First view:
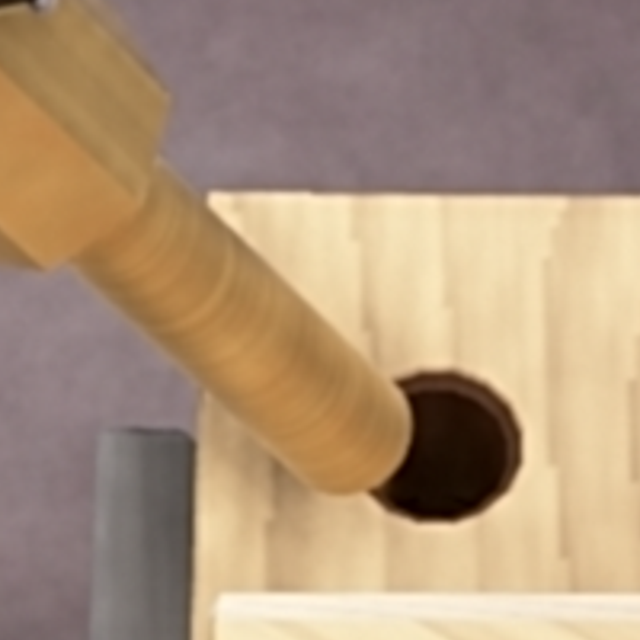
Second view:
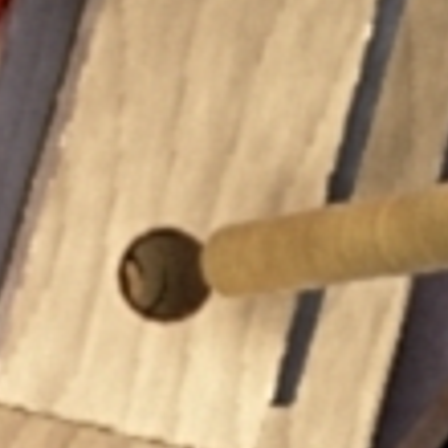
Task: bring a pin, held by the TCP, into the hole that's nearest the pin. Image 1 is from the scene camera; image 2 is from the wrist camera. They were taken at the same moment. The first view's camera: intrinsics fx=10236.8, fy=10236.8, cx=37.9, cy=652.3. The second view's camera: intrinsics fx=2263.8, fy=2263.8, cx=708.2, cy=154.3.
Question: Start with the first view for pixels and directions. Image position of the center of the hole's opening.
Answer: (436, 446)
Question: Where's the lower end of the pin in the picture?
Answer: (357, 441)
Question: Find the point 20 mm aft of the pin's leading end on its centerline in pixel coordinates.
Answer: (212, 304)
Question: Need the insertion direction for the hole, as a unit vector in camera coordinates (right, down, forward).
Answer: [0.04, 0.42, 0.91]
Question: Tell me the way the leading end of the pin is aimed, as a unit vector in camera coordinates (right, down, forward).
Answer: [0.34, 0.28, 0.90]
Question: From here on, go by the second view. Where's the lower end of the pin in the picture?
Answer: (225, 263)
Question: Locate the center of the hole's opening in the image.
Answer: (167, 275)
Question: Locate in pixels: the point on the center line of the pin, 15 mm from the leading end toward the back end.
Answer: (328, 245)
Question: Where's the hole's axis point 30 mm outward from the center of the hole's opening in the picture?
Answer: (243, 261)
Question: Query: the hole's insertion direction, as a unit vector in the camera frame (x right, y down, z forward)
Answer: [-0.39, 0.08, 0.92]
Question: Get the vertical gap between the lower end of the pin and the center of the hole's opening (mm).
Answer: 4.1
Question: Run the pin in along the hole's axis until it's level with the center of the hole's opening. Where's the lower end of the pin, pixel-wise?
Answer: (215, 264)
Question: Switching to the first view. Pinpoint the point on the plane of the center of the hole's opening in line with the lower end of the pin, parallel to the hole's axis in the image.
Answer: (358, 481)
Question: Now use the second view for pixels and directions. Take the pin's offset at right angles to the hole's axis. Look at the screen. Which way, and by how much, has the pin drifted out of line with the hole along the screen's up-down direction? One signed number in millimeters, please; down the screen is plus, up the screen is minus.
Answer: -0.9 mm
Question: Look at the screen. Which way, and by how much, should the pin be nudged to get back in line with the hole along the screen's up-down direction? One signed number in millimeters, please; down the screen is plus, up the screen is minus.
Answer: +0.9 mm
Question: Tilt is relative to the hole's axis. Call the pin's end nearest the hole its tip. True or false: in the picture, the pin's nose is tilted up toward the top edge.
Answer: False
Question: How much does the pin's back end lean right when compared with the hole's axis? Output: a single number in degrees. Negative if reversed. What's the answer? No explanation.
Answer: 19.2
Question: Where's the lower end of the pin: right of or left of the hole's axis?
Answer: Right
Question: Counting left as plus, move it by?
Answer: 3.9 mm
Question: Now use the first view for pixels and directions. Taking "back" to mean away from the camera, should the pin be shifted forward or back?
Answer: back
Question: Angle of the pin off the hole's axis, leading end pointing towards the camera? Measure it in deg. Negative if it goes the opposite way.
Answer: -7.8
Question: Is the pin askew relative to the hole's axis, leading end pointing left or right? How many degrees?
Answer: 17.9 degrees right
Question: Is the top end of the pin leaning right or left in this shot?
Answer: Left.
